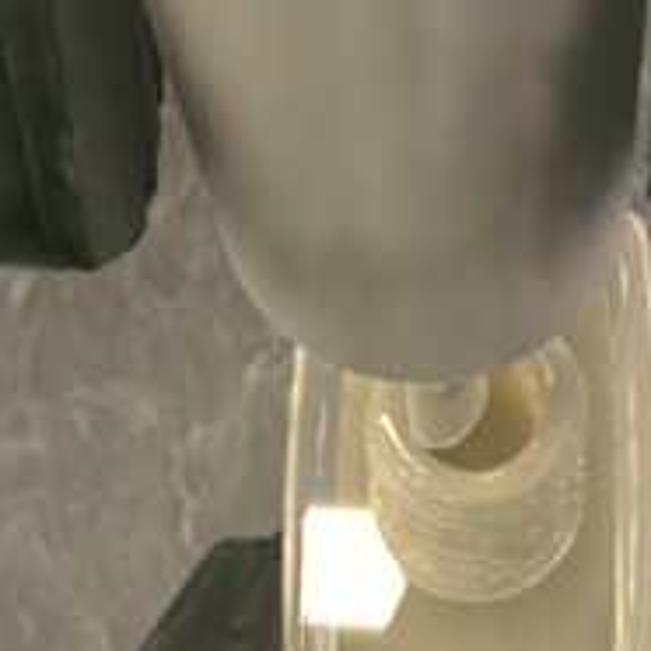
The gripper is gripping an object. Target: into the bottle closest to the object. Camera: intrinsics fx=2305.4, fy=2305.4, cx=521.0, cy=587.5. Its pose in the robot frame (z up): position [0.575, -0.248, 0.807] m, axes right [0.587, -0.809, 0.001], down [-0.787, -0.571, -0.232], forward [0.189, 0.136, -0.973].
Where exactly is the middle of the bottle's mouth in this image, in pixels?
[475, 403]
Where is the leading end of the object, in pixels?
[450, 425]
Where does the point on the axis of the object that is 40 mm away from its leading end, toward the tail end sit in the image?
[404, 21]
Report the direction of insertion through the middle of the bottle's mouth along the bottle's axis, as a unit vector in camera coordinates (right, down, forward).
[0.00, 0.23, 0.97]
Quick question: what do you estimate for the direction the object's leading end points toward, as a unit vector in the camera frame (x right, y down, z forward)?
[0.01, 0.26, 0.97]
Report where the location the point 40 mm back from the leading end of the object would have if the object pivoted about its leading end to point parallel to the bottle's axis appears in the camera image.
[414, 49]
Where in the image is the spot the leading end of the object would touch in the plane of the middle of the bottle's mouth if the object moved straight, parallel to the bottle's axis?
[451, 433]
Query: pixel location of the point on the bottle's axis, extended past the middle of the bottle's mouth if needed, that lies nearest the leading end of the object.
[474, 394]
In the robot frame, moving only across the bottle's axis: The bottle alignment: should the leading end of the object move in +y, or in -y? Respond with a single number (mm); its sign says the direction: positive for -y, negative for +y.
0.0
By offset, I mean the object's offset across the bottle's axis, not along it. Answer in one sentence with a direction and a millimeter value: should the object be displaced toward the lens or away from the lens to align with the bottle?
It should be displaced 1.5 mm away from the lens.
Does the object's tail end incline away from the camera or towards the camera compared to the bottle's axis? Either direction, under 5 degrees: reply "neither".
neither
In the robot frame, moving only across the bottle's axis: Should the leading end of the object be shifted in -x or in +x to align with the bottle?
+x
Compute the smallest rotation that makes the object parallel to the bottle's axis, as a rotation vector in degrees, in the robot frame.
[1, -1, 0]
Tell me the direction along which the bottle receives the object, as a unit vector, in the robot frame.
[0.00, 0.00, -1.00]
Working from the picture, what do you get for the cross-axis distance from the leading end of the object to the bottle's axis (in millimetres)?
2.0 mm
